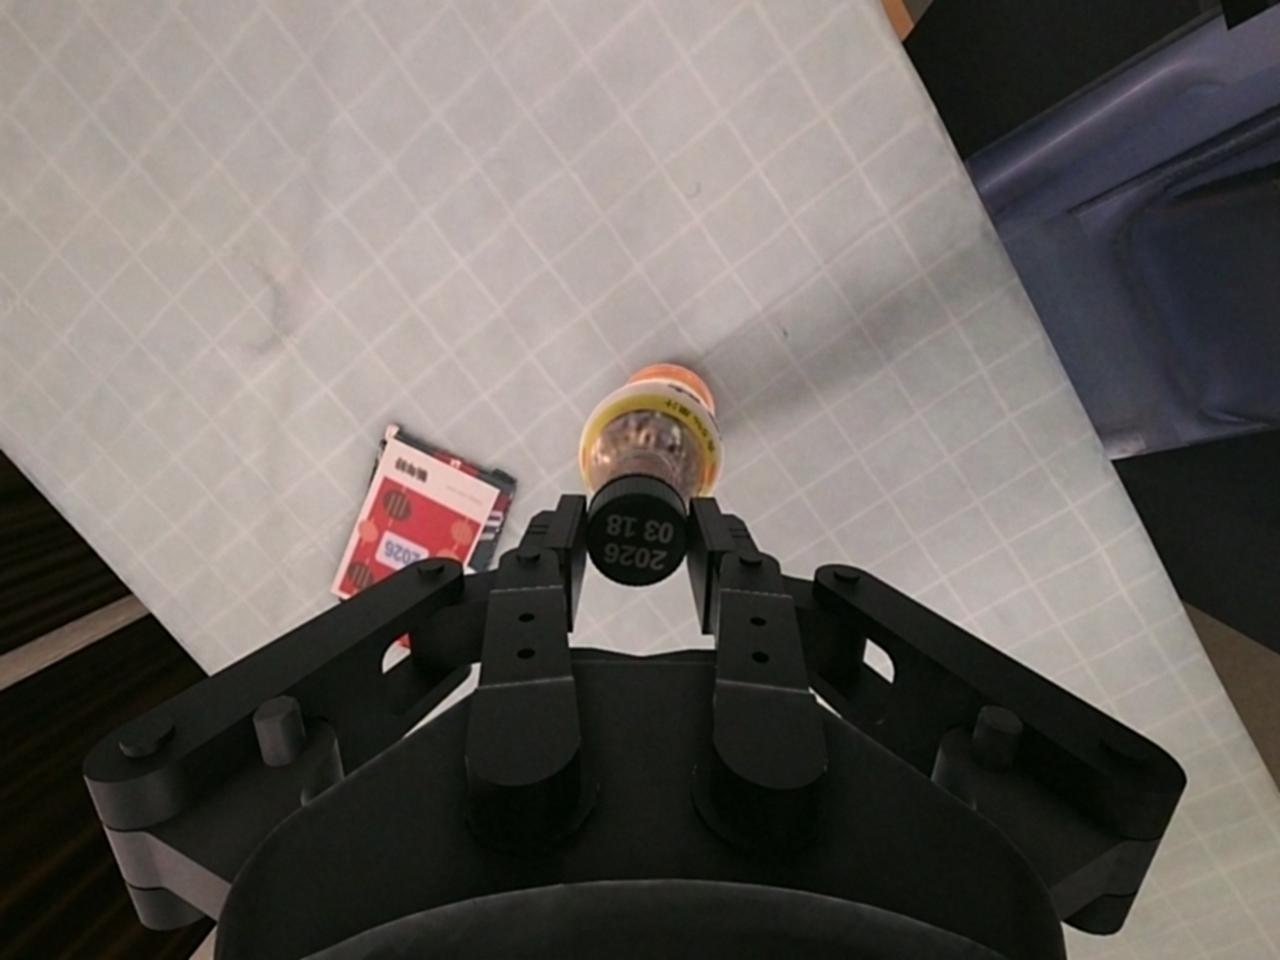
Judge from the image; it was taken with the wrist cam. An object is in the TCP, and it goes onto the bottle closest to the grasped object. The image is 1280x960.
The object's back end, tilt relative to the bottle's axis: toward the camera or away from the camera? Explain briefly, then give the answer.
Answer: If it were straight, the object would be seen about 20° from end-on
It's seen about 23° from end-on
Its back end leans 23 - 20 = 3° away from the camera, so its leading end points toward the camera
=> Away
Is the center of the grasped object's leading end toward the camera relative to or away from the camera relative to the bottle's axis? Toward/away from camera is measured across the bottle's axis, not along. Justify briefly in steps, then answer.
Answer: Leading end at (637, 519), bottle at (638, 493)
Gap along the axis ≈ 33.6 mm
Pushed straight on, it lands at (646, 488)
Its miss has a component of 7.6 px toward the camera
Scale that way ≈ 2.64 px/mm
Offset = 7.6 / 2.64 = 2.9 mm
=> Toward
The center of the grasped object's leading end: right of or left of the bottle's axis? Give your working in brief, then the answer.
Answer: Leading end at (637, 519), bottle at (638, 493)
Gap along the axis ≈ 33.6 mm
Pushed straight on, it lands at (646, 488)
Its miss has a component of 6.2 px right
Scale that way ≈ 2.76 px/mm
Offset = 6.2 / 2.76 = 2.2 mm
=> Right
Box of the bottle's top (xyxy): [604, 460, 672, 525]
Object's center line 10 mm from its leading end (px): (637, 532)
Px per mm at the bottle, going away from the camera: 2.6
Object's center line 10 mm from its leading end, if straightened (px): (634, 530)
